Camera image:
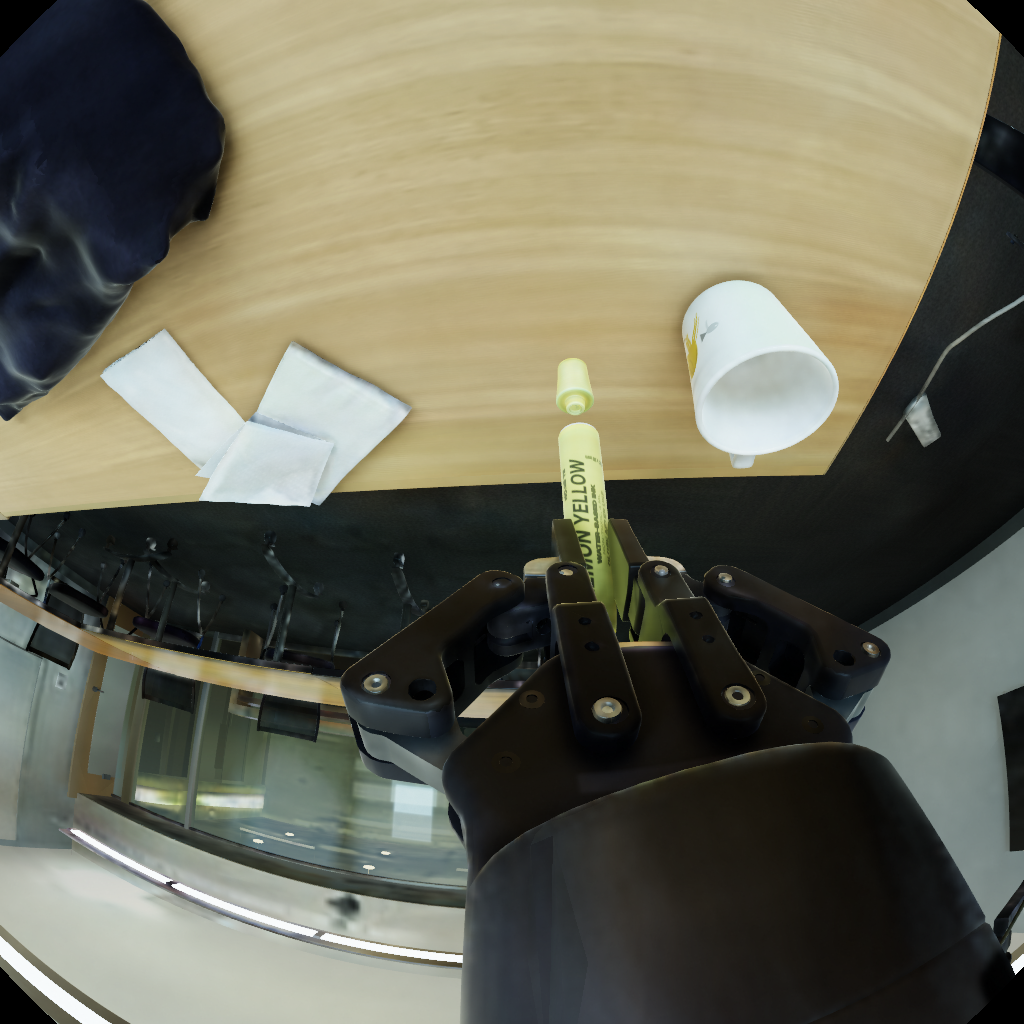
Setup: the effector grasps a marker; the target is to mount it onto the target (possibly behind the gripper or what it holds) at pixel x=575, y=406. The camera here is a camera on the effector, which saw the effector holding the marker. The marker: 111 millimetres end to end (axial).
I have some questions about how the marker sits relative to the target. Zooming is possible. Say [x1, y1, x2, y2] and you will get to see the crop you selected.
[500, 390, 650, 540]
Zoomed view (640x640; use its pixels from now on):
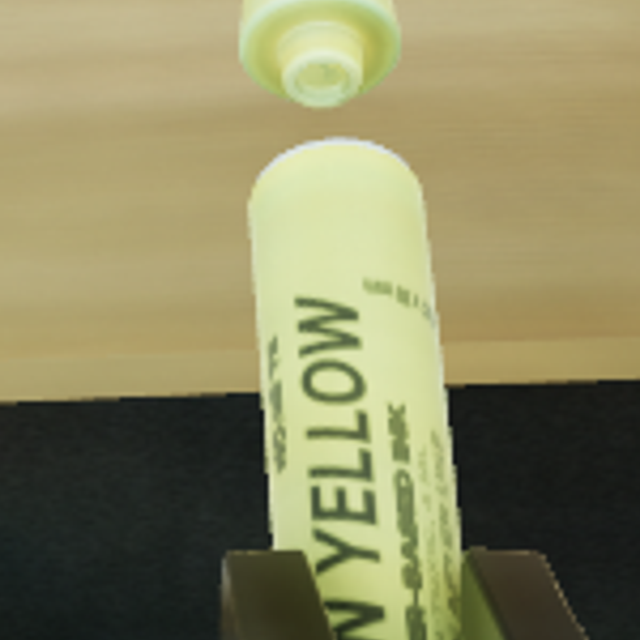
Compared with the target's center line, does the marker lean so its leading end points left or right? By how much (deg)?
Left, 1°
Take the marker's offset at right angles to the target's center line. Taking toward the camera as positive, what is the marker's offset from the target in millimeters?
2.5 mm
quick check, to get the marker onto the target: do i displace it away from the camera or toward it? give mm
away from the camera, 2.5 mm
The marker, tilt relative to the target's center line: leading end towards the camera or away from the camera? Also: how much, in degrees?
Away, 1°
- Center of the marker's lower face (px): (334, 194)
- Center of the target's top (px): (322, 71)
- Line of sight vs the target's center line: 46°
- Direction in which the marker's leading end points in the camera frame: [0.01, -0.84, 0.55]
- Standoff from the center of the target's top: 20.6 mm
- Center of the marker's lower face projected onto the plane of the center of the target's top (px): (323, 56)
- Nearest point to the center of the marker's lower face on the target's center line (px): (332, 209)
